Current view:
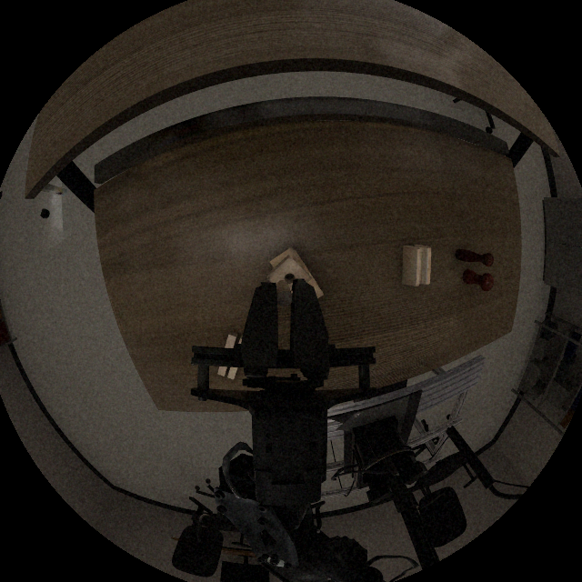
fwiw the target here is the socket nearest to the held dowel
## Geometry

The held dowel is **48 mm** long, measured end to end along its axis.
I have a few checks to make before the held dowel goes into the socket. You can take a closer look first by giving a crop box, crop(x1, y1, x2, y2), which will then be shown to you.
crop(230, 230, 330, 330)
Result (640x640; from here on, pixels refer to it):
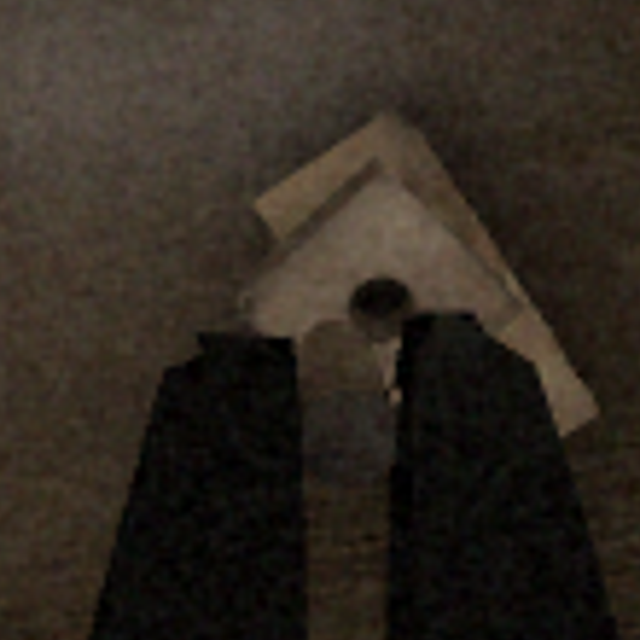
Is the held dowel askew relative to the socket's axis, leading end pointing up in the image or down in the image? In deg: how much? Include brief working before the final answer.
Leading end at (335, 356)
30 mm back along its center line: (342, 401)
If it were straight, that would be at (337, 423)
The difference has a component of 21.0 px up in the image
At about 9.62 px/mm, that's 21.0 / 9.62 = 2.2 mm
Its rear end leans asin(2.2 / 30) = 4° that way, so its leading end points down in the image
Answer: Down, 4 degrees
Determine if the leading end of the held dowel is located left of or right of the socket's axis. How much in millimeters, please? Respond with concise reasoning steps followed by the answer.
Leading end at (335, 356), socket at (382, 310)
Gap along the axis ≈ 29.8 mm
Pushed straight in, it lands at (333, 310)
Its miss has a component of 48.4 px left
Scale that way ≈ 6.98 px/mm
Offset = 48.4 / 6.98 = 6.9 mm
Answer: Left, 6.9 mm
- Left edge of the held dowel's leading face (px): (297, 357)
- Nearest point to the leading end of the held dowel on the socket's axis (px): (392, 356)
